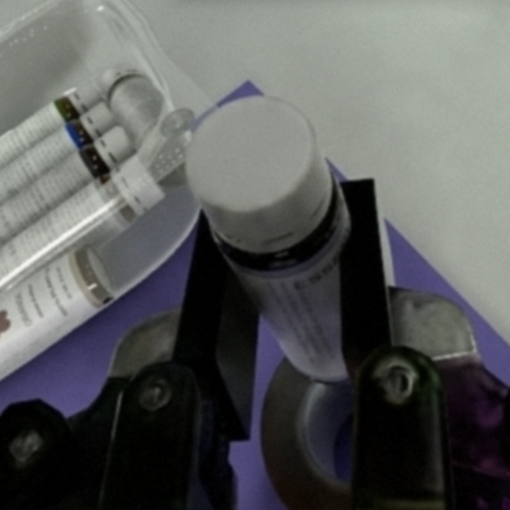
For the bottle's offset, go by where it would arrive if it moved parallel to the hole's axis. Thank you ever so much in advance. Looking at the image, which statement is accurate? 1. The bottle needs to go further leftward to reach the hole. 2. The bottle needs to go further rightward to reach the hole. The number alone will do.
1

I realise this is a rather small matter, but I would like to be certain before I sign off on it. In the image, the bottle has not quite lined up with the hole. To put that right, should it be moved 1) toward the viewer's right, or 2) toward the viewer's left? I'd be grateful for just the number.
2

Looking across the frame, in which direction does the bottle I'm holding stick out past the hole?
To the right.

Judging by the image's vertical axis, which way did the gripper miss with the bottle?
Up

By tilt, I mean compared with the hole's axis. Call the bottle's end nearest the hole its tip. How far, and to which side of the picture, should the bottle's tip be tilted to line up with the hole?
8° to the right

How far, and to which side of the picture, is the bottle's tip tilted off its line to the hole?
8° to the left

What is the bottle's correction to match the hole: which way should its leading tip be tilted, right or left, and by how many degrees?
Right, 8 degrees

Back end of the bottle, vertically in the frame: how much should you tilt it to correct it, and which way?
7°, up

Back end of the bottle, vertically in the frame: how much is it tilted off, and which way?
7°, down

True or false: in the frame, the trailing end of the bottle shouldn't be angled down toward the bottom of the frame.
True
